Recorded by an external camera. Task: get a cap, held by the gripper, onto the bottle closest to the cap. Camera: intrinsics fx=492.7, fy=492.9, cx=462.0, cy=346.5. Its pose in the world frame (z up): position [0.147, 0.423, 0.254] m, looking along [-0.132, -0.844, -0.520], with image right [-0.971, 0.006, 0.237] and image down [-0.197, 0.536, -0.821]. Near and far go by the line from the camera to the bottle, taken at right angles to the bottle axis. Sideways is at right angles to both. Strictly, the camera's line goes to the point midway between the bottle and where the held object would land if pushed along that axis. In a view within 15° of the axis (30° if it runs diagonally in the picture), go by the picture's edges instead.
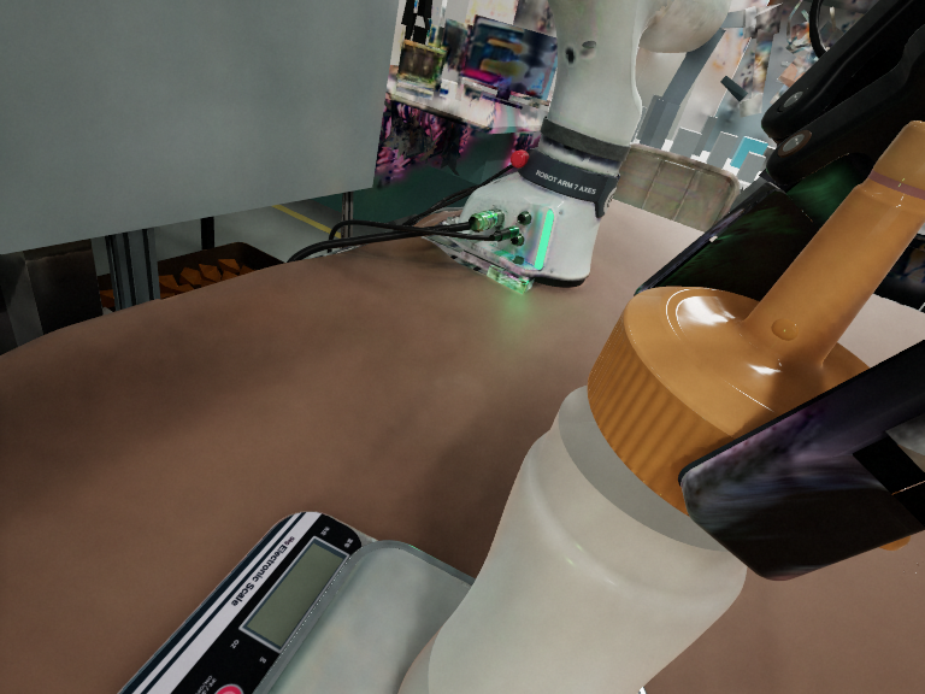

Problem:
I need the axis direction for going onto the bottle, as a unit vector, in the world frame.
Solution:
[0.00, 0.00, -1.00]
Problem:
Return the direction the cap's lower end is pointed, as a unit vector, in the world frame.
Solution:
[0.00, -0.08, -1.00]
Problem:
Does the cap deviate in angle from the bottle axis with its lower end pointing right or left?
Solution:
Left
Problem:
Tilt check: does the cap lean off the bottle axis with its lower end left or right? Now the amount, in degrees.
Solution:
3 degrees left
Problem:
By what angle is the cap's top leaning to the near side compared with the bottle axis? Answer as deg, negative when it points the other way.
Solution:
4
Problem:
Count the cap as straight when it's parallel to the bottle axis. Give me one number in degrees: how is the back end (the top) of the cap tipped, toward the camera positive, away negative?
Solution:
+4°
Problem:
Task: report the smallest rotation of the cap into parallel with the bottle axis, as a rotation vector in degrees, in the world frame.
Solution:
[5, 0, 0]
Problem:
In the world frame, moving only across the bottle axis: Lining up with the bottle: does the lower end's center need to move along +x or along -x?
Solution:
+x
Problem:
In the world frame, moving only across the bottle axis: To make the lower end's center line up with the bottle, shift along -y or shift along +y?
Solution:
-y
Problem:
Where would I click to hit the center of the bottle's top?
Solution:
(637, 493)
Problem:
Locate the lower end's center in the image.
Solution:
(711, 430)
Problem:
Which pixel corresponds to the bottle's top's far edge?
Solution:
(670, 445)
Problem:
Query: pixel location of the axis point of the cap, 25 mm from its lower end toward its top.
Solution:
(788, 333)
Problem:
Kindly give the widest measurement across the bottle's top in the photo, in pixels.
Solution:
246
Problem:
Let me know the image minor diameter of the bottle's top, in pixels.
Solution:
139
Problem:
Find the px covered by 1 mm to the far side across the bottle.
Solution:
2.7
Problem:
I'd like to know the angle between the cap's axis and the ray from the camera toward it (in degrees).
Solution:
58
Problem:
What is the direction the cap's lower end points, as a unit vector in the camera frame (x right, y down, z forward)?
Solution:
[-0.23, 0.78, 0.59]
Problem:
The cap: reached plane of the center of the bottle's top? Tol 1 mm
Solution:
No
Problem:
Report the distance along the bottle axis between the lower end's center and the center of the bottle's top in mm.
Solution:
22 mm
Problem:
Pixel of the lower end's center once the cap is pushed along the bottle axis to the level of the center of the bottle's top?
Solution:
(662, 502)
